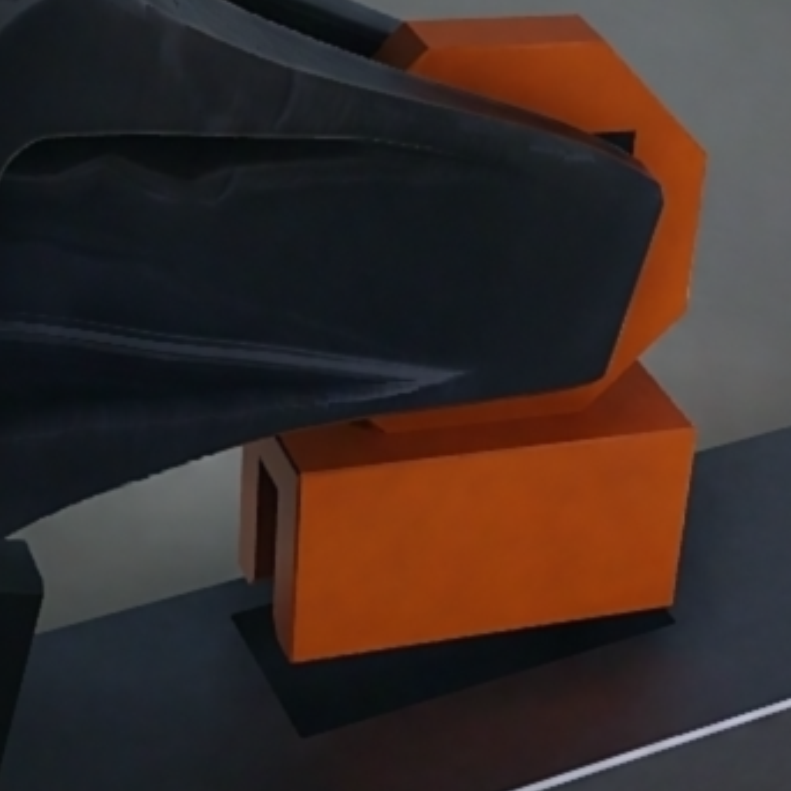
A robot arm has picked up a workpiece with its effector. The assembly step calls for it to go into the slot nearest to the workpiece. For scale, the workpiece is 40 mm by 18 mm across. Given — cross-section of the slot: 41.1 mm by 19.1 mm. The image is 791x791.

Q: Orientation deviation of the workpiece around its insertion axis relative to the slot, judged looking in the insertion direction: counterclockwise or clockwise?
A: clockwise
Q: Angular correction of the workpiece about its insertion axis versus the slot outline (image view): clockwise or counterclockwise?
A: counterclockwise
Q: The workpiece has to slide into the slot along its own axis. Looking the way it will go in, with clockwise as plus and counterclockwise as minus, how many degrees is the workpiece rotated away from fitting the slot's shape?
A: +5.3°
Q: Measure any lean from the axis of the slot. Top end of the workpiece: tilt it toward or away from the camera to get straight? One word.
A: toward
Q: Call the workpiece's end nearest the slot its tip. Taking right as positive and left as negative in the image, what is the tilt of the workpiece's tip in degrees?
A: -2.3°
